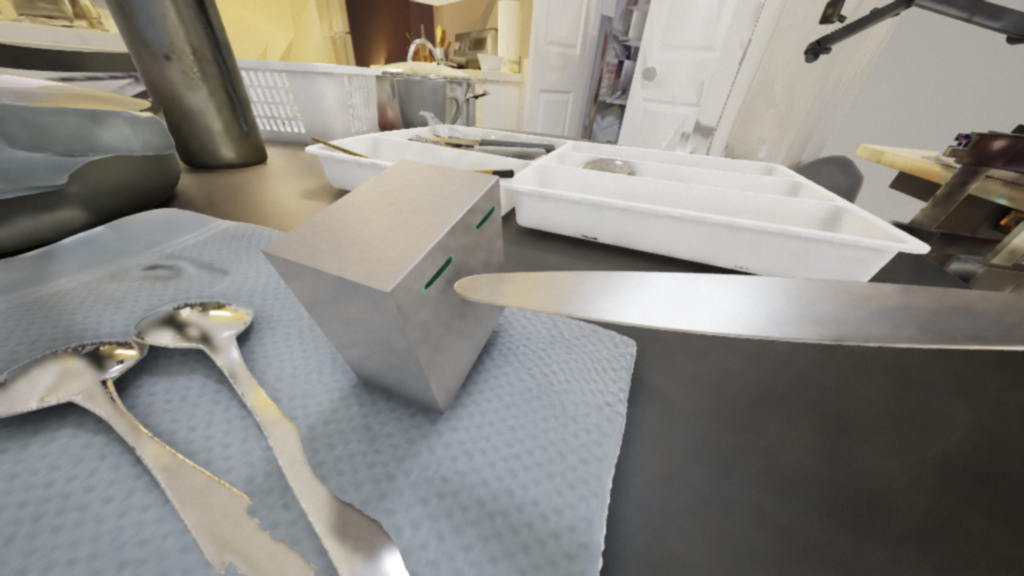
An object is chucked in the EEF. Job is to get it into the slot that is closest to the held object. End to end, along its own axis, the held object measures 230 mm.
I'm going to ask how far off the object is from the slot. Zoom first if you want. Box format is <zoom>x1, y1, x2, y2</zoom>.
<zoom>360, 200, 580, 420</zoom>
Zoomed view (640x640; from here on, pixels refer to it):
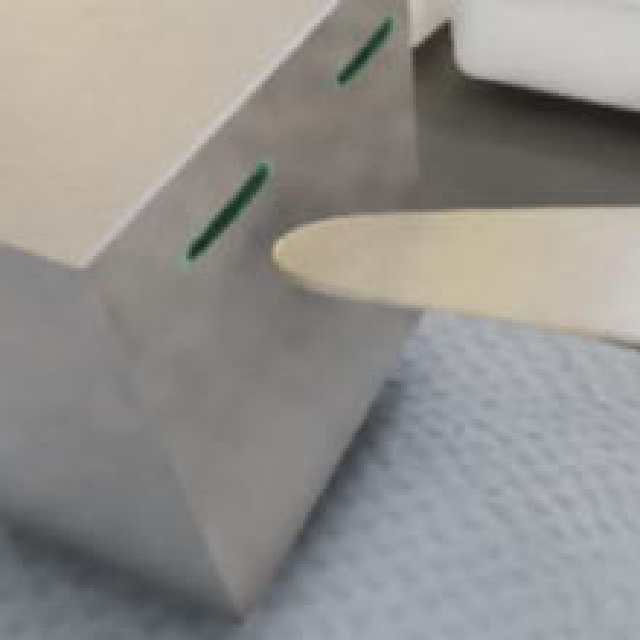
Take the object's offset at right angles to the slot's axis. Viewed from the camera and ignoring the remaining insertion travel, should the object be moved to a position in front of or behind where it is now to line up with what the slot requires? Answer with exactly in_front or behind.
in_front
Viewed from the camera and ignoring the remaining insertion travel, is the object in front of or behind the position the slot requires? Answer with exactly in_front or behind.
behind
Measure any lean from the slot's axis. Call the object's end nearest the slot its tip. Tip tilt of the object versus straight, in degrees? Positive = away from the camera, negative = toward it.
+3°
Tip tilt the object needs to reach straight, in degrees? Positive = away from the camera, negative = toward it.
-3°
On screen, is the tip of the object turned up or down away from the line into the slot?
down
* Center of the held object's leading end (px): (273, 250)
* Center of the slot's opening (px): (230, 212)
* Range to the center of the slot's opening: 8.2 cm
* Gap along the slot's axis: 2.6 mm
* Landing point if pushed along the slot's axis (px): (249, 243)
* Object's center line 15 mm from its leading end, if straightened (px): (420, 294)
